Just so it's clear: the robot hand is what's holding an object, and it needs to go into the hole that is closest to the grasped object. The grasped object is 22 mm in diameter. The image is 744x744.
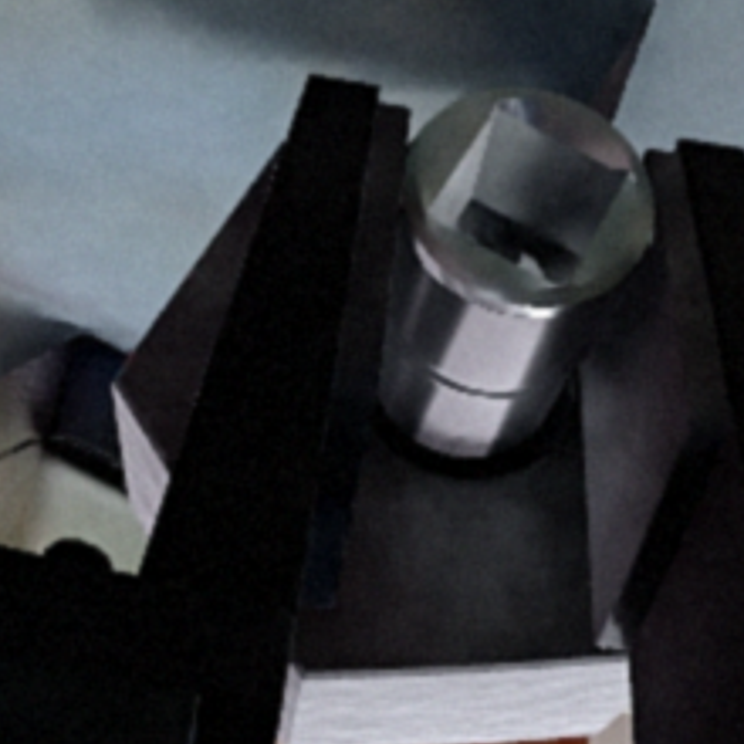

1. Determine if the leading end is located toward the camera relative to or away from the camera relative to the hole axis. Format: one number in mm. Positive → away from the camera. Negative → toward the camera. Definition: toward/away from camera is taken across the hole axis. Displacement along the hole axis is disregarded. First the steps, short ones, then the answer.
Leading end at (464, 373), hole at (465, 378)
Gap along the axis ≈ 0.9 mm
Pushed straight in, it lands at (463, 376)
Its miss has a component of 0.7 px away from the camera
Scale that way ≈ 8.02 px/mm
Offset = 0.7 / 8.02 = 0.1 mm
Answer: 0.1
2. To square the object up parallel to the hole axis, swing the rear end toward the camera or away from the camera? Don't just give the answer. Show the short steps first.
If it were straight, the object would be seen about 30° from end-on
It's seen about 25° from end-on
Its rear end leans 30 - 25 = 5° toward the camera, so its leading end points away from the camera
Answer: away
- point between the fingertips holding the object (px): (501, 242)
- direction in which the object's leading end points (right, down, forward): [-0.10, 0.59, 0.80]
